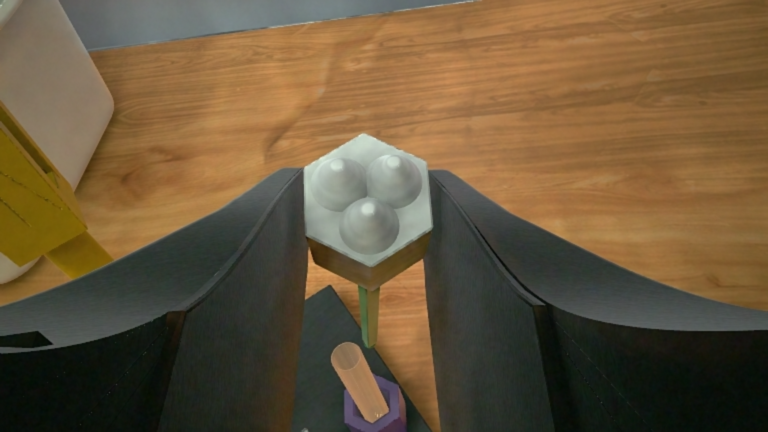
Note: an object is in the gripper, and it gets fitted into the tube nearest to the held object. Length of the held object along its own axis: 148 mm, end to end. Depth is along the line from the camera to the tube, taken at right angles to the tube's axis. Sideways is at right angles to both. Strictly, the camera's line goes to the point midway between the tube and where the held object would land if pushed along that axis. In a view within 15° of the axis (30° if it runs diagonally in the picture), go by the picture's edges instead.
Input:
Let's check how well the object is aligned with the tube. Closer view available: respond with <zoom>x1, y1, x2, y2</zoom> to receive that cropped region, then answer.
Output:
<zoom>290, 270, 450, 430</zoom>
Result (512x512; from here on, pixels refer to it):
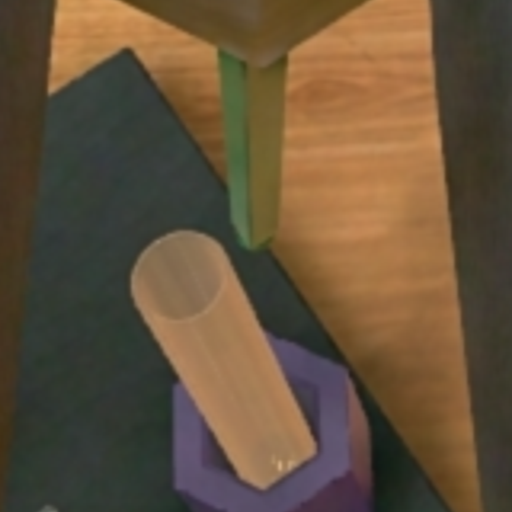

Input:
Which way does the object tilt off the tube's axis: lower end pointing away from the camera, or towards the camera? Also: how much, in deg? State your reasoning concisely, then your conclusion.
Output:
Lower end at (255, 233)
50 mm back along its center line: (254, 146)
If it were straight, that would be at (157, 8)
The difference has a component of 151.3 px towards the camera
At about 9.36 px/mm, that's 151.3 / 9.36 = 16.2 mm
Its back end leans asin(16.2 / 50) = 19° that way, so its lower end points away from the camera
Answer: 19° away

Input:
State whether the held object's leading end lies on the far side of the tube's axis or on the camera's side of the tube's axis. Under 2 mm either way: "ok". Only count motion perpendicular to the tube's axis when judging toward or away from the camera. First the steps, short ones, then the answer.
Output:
Lower end at (255, 233), tube at (180, 277)
Gap along the axis ≈ 20.2 mm
Pushed straight in, it lands at (286, 303)
Its miss has a component of 71.0 px towards the camera
Scale that way ≈ 7.49 px/mm
Offset = 71.0 / 7.49 = 9.5 mm
Answer: camera's side

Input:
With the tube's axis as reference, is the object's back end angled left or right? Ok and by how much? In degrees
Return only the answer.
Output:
3° right

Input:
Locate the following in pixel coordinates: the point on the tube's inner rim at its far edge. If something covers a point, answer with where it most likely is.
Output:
(164, 242)

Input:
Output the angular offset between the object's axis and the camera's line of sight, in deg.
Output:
9

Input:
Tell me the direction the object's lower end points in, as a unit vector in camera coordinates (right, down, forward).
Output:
[-0.02, 0.35, 0.94]
